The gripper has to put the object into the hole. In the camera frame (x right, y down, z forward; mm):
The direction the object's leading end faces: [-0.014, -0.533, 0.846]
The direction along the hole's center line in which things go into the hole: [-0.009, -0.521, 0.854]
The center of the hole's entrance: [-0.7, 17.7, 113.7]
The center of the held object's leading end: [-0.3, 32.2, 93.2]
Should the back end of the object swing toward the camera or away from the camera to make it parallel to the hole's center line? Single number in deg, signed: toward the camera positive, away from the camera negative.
1
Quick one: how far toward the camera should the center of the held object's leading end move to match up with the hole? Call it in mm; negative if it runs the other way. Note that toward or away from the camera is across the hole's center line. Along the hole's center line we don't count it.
2
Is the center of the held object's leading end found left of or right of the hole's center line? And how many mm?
0 mm
